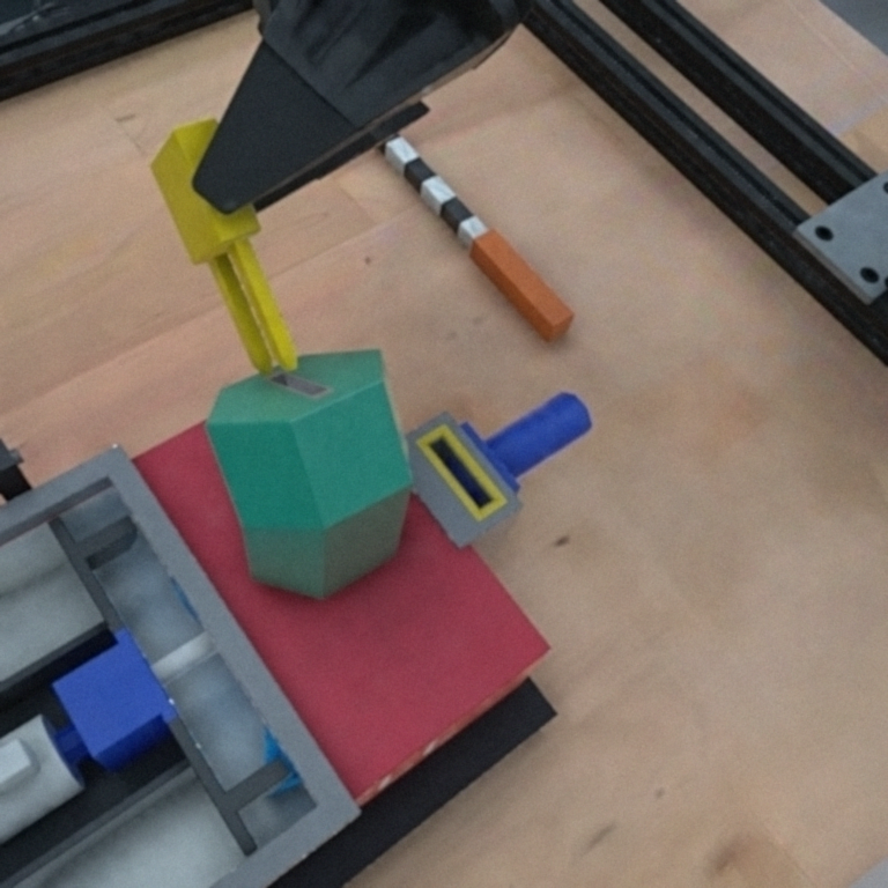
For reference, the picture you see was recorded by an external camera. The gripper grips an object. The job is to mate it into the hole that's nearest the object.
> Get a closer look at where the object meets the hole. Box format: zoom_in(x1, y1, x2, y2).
zoom_in(30, 30, 500, 500)
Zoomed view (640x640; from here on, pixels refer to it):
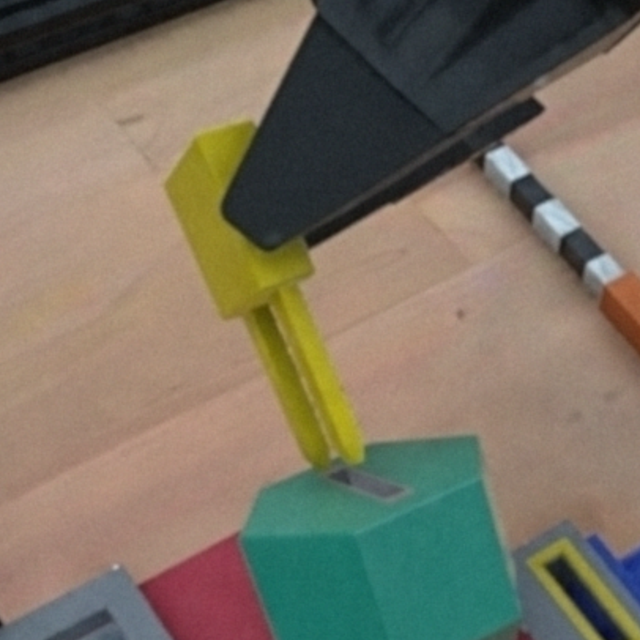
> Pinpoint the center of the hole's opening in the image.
(363, 482)
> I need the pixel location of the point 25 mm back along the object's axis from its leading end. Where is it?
(286, 341)
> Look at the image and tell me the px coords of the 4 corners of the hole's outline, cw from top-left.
(324, 476), (345, 467), (406, 489), (384, 499)
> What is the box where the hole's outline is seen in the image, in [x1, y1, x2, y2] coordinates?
[324, 467, 406, 499]
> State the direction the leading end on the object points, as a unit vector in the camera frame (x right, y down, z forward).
[0.36, 0.91, 0.19]
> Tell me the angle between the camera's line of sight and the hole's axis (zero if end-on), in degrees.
72.9
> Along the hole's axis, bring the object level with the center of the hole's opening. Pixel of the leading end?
(346, 487)
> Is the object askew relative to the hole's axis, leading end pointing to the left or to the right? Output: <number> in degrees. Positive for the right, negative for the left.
5.2
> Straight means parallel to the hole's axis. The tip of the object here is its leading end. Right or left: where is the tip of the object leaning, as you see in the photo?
right
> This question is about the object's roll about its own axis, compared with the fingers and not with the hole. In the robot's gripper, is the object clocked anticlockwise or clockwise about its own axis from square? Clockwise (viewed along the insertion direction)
anticlockwise
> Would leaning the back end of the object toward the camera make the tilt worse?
No
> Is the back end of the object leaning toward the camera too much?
No
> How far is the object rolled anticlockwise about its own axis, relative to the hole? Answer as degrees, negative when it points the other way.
-1.0
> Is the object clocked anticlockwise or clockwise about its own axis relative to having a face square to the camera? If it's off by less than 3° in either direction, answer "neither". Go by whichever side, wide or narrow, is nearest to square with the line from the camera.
anticlockwise
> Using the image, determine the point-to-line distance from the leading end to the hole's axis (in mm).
3.3
